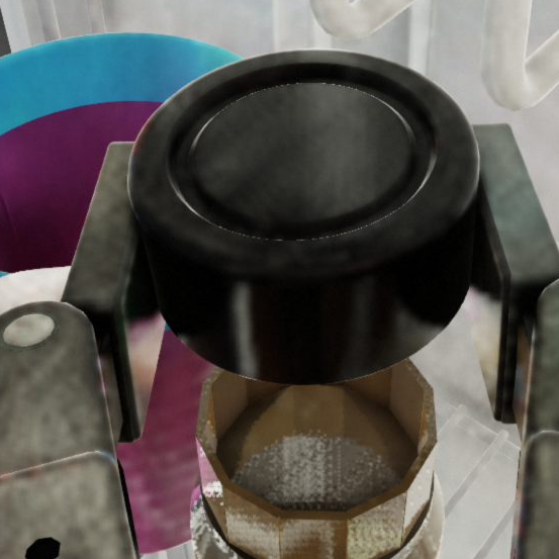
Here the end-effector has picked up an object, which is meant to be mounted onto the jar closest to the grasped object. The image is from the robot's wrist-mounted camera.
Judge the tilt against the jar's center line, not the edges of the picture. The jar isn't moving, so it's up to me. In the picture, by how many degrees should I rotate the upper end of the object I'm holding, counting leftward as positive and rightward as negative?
-3°
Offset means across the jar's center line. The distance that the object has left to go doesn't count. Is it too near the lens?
No
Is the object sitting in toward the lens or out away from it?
out
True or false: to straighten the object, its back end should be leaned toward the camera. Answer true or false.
false
